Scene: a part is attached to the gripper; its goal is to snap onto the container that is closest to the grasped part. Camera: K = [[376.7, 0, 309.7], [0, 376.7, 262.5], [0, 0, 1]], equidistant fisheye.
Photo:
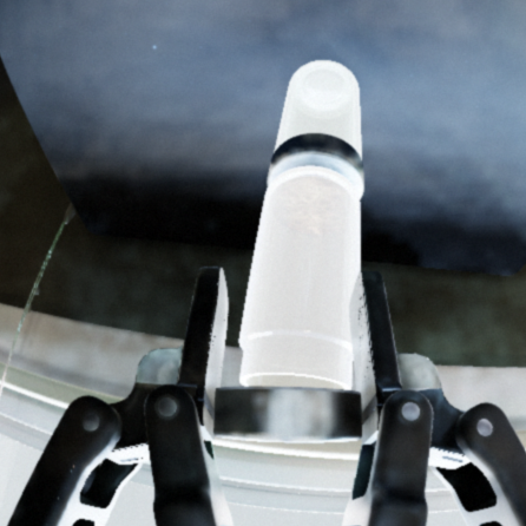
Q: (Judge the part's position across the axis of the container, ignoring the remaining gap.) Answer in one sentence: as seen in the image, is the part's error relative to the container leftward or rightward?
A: Its error is leftward.

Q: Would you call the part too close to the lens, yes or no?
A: Yes

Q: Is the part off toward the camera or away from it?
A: toward

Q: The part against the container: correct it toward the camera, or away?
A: away

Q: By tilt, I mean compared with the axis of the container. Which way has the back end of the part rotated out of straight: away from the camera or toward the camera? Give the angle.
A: Away from the camera, 7.1°

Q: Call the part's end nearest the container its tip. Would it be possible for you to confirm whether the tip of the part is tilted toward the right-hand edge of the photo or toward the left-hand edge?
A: It is tilted toward the left-hand edge.

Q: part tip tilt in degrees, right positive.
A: -4.6

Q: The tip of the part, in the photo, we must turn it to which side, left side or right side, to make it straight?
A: right
